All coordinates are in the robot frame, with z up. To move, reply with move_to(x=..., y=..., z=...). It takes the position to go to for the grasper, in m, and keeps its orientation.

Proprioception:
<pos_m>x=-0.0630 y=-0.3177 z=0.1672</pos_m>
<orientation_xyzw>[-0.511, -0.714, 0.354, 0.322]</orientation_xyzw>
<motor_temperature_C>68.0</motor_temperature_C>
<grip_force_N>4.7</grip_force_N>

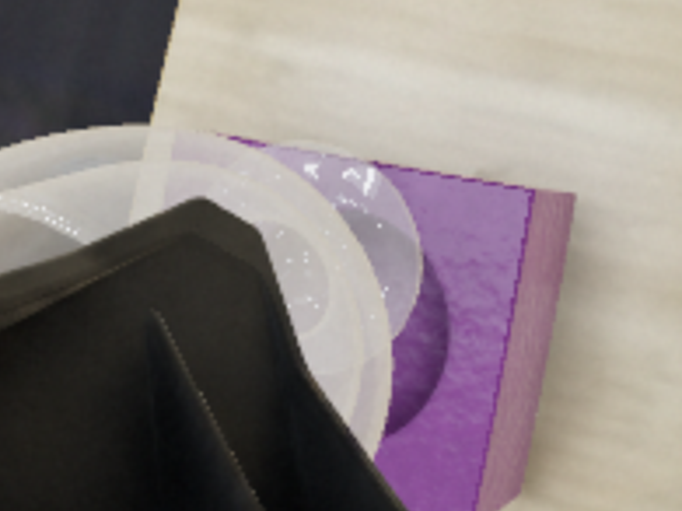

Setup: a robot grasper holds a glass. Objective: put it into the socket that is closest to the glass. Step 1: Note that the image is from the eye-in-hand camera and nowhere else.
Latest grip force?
4.7 N

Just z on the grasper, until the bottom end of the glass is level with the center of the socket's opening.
move_to(x=-0.0630, y=-0.3177, z=0.1585)

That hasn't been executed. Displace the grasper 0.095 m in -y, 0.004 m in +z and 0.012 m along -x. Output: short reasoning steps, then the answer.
Now at x=-0.0630 y=-0.3177 z=0.1672
Move by x=-0.0120 y=-0.0950 z=0.0040
x: -0.0630 - 0.0120 = -0.0750
y: -0.3177 - 0.0950 = -0.4127
z: 0.1672 + 0.0040 = 0.1712
Final answer: move_to(x=-0.0750, y=-0.4127, z=0.1712)
